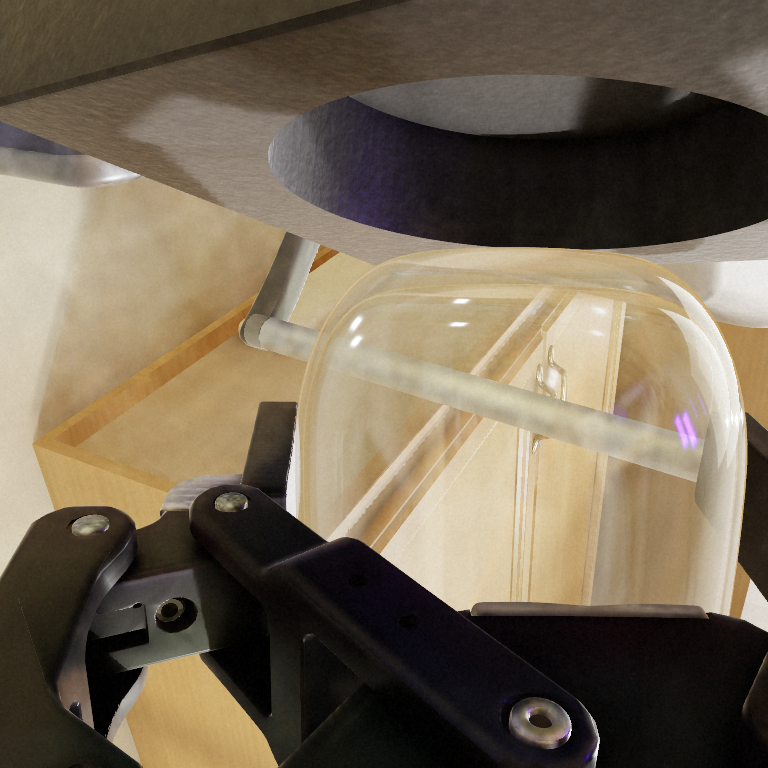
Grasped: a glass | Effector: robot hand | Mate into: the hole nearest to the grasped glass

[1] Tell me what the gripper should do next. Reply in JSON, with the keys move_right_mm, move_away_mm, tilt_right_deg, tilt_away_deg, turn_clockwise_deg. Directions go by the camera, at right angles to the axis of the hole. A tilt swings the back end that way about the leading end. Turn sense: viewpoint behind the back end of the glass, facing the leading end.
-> {"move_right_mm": 0.9, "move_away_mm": -23.1, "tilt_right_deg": -2, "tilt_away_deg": -6, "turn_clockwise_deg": 0}
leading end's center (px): (517, 260)
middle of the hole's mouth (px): (527, 189)
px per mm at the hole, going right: 6.2
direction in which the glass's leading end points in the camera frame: [0.03, -1.00, -0.05]
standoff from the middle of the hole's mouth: 7 mm
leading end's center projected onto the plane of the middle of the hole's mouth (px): (520, 225)
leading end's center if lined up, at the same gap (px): (524, 230)
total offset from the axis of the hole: 23 mm
